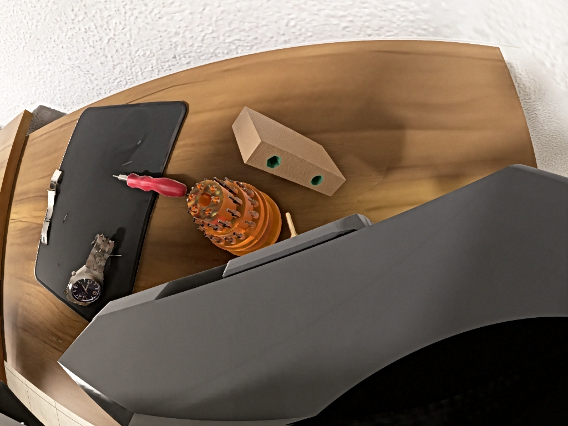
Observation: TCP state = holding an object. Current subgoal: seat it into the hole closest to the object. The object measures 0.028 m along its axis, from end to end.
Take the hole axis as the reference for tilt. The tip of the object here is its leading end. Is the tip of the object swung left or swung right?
It's swung right.

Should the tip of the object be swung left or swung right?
It should be swung left.

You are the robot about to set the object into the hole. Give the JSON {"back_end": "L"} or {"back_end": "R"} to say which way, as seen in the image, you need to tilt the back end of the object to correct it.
{"back_end": "R"}

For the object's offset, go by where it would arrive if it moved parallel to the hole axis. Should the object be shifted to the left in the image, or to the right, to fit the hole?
It should be shifted to the right.

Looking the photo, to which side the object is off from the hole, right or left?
Left

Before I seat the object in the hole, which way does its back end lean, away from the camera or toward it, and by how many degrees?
Away from the camera, by 20 degrees.

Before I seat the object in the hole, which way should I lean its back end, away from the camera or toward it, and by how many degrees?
Toward the camera, by 20 degrees.

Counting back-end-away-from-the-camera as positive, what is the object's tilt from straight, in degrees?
20 degrees
